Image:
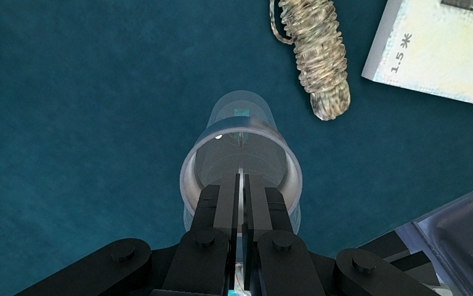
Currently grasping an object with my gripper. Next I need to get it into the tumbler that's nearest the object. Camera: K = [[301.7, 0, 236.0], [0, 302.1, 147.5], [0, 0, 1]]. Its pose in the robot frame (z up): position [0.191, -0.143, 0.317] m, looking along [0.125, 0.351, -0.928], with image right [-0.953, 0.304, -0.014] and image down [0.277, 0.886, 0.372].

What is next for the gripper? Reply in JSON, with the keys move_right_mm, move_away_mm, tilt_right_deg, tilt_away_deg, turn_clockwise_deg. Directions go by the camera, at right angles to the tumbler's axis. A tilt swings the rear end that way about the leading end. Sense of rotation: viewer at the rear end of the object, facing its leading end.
{"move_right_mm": 0.5, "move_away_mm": 33.5, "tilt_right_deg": 0, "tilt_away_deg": 0, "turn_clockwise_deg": 0}
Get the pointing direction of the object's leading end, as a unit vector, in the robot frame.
[0.00, 0.00, -1.00]
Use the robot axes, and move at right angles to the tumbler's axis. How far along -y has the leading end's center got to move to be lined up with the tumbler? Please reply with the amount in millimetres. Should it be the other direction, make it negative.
-32.1
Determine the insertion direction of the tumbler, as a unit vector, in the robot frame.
[0.00, 0.00, -1.00]
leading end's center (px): (240, 164)
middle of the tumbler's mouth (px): (241, 221)
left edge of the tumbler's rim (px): (189, 221)
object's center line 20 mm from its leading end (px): (240, 184)
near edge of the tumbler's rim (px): (241, 174)
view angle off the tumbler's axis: 35°
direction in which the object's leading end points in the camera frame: [0.01, -0.37, 0.93]
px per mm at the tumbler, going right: 1.9
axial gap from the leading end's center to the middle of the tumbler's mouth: 1.4 mm
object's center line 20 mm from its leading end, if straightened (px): (240, 184)
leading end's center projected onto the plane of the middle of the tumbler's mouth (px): (240, 162)
